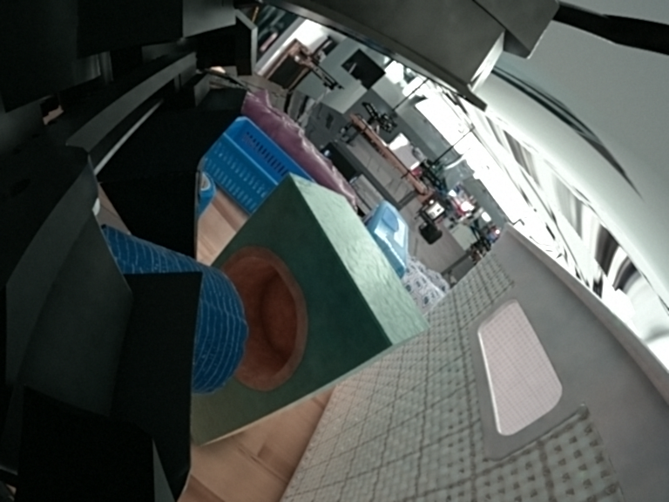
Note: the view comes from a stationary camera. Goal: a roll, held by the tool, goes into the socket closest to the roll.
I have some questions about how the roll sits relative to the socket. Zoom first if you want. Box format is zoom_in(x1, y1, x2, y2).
zoom_in(70, 210, 350, 490)
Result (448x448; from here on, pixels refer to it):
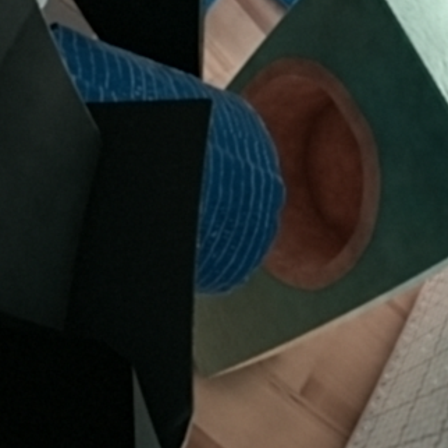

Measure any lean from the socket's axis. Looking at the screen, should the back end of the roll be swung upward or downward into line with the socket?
downward

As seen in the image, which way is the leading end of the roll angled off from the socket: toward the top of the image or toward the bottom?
bottom

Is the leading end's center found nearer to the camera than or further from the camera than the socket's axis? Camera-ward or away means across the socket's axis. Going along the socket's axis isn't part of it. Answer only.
Nearer

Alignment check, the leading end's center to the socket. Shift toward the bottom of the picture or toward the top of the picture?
Up

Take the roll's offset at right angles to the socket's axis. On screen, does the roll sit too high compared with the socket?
No

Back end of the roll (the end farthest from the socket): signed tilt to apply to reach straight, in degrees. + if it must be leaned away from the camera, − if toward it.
4°

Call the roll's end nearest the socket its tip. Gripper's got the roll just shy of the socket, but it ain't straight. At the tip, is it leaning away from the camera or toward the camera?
Away

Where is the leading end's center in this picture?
[221, 197]

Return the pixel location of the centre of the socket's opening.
[287, 173]

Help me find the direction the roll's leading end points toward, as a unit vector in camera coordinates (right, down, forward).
[0.52, 0.34, 0.79]

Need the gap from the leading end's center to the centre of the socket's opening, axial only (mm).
24.1

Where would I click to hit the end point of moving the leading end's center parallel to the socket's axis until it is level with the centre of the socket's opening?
[294, 189]
